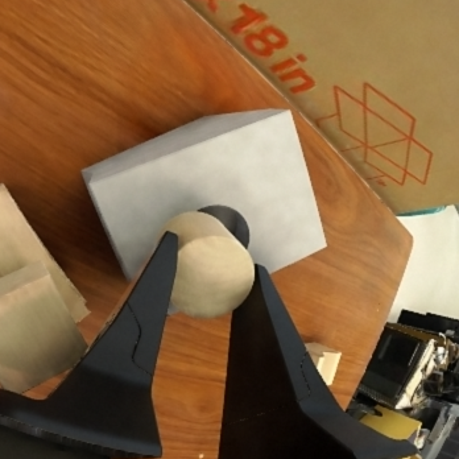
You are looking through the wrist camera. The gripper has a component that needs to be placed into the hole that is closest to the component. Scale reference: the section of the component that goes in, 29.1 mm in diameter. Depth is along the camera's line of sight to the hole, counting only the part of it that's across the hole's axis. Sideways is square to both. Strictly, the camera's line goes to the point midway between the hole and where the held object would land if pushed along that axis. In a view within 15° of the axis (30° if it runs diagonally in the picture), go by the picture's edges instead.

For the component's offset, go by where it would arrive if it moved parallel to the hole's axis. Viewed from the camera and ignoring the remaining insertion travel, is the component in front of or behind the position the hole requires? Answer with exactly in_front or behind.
in_front

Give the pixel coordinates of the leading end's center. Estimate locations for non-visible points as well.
[192, 247]

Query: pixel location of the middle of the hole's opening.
[214, 240]

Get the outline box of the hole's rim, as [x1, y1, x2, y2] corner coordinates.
[178, 205, 249, 272]

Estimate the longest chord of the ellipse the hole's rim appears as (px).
73

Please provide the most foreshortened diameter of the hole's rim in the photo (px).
66

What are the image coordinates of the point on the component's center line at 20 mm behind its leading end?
[204, 267]

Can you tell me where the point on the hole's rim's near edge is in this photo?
[197, 210]

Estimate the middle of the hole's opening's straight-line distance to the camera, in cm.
15.7 cm

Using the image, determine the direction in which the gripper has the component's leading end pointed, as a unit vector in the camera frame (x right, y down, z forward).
[-0.26, -0.07, 0.96]

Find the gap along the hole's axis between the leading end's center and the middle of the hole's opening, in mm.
8.1

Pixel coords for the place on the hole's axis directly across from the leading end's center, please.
[219, 247]

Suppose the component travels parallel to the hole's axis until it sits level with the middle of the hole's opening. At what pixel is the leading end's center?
[188, 240]
